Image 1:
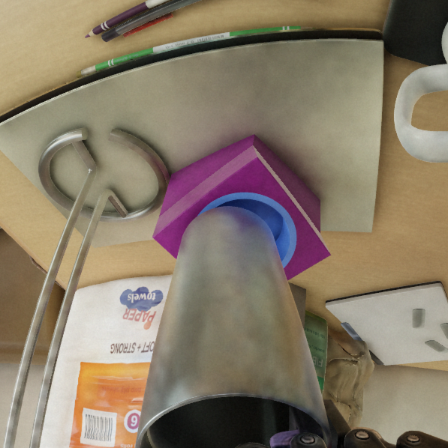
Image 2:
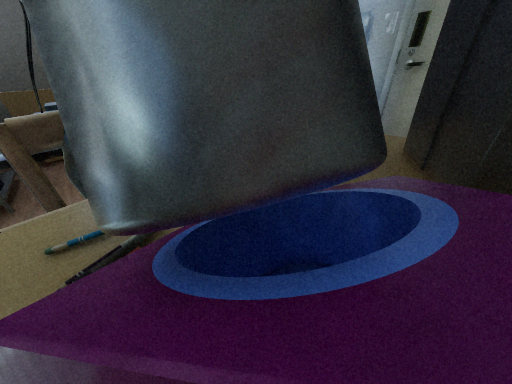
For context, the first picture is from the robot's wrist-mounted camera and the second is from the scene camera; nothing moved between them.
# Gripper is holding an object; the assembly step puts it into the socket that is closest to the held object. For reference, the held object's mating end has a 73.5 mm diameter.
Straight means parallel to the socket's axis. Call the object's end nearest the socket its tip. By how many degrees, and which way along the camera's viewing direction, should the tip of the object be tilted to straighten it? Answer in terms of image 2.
2° away from the camera
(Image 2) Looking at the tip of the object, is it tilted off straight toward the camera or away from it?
Toward
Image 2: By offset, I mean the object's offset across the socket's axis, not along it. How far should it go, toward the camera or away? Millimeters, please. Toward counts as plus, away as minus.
-8.0 mm
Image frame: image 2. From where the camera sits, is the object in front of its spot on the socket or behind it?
in front
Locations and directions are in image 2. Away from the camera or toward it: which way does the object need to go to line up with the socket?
away
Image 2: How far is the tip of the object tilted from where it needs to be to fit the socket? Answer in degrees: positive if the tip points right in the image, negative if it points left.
+2°
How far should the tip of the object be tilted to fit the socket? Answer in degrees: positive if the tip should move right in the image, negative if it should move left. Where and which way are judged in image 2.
-2°
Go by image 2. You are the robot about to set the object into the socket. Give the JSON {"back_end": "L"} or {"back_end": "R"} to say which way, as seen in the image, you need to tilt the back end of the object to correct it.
{"back_end": "R"}
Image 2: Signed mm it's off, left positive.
10.0 mm
